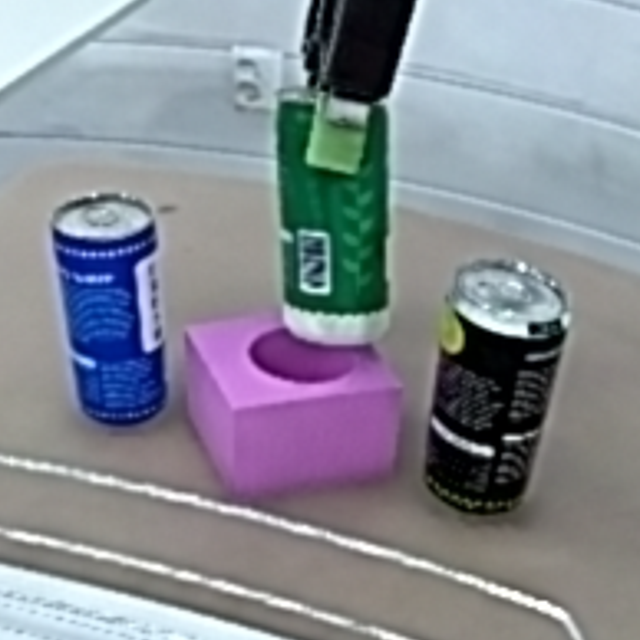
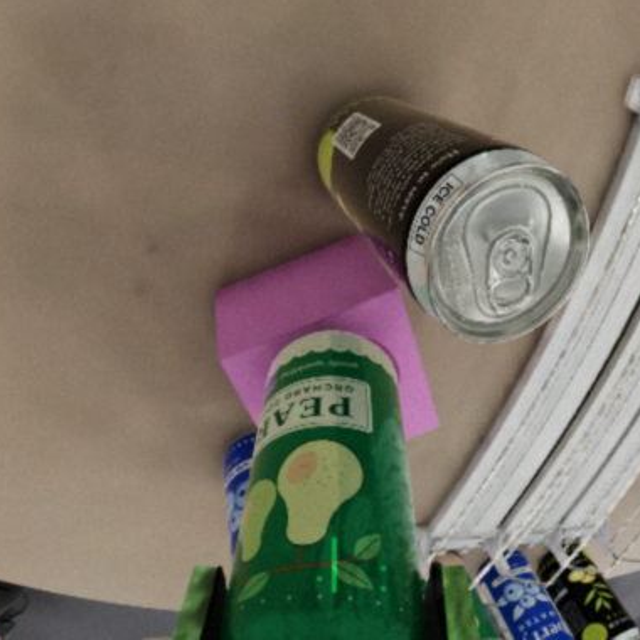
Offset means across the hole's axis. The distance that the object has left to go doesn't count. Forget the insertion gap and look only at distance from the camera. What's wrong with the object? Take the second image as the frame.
Too close to the camera.

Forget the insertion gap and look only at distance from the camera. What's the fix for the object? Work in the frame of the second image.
Move it away from the camera.

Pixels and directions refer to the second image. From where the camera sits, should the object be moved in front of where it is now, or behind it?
behind

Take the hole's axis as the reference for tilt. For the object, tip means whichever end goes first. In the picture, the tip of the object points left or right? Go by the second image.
right

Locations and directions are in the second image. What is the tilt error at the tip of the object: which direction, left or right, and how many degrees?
Right, 14°

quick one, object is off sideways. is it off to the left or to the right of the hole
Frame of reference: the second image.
to the left

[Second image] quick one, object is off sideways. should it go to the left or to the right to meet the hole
to the right
